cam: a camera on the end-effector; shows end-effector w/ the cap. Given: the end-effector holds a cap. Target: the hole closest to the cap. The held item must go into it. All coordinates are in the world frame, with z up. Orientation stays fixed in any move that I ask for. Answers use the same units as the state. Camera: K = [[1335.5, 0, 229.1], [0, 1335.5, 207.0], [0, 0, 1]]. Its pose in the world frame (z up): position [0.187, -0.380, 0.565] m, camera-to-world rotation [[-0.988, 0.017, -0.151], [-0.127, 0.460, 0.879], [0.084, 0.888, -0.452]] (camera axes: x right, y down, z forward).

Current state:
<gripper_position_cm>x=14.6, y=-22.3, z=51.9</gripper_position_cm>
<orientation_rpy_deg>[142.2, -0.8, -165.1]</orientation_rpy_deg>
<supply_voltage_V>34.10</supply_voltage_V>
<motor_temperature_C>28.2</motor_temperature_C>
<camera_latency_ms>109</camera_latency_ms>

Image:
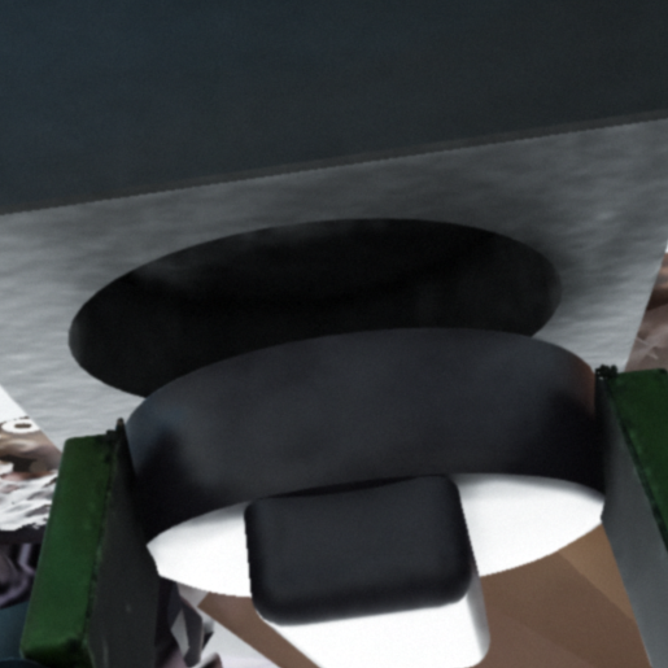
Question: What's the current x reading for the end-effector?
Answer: 14.6
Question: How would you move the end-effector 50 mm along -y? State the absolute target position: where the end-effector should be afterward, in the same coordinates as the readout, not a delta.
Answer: x=14.6, y=-27.3, z=51.9
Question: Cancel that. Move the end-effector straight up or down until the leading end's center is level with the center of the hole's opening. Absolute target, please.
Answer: x=14.6, y=-22.3, z=51.0
